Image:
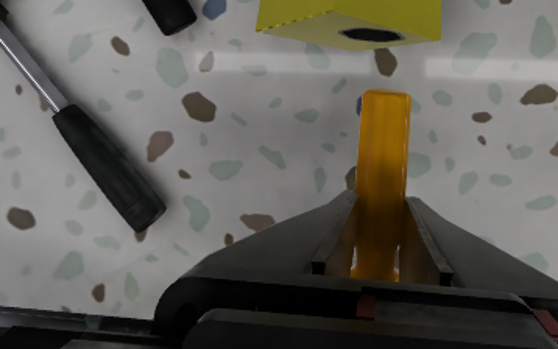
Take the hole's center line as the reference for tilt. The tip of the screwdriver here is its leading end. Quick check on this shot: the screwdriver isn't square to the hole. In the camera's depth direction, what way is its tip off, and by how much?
Toward the camera, 11°
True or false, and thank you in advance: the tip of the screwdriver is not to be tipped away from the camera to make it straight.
False
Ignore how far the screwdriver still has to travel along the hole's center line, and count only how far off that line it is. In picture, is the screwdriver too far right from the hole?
Yes
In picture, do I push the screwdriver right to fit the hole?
No
